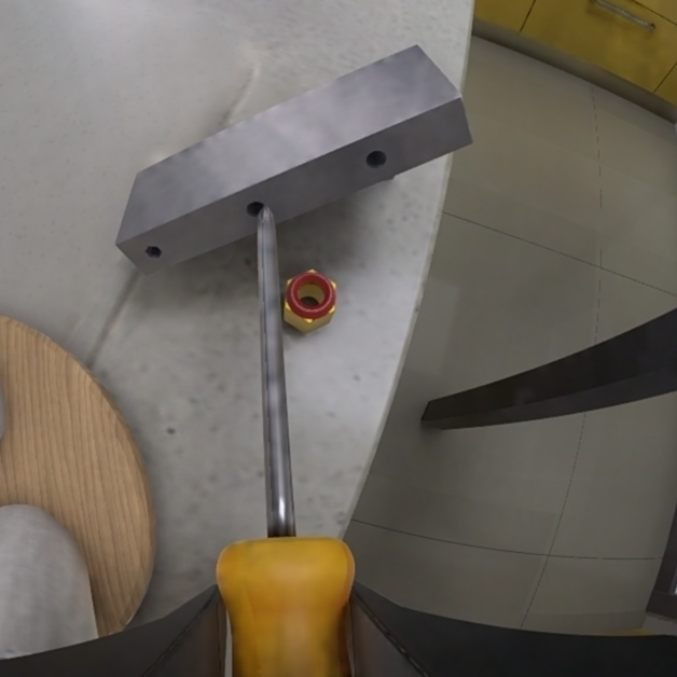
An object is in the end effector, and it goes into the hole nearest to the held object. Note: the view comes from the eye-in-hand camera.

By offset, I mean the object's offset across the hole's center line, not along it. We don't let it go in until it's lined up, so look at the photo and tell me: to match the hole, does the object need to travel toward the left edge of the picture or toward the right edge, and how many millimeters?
Toward the left edge, 3.2 mm

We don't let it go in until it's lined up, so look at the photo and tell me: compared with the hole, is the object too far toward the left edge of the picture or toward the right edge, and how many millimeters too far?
Toward the right edge, 3.2 mm

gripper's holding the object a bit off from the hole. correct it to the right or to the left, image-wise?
to the left

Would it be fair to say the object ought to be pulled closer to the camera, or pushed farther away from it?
pushed

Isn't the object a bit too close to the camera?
Yes

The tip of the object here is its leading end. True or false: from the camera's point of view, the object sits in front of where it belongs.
True

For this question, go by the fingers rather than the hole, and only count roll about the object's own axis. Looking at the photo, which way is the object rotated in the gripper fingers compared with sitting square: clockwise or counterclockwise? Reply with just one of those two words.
counterclockwise

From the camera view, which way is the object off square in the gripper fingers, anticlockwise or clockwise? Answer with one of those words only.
anticlockwise
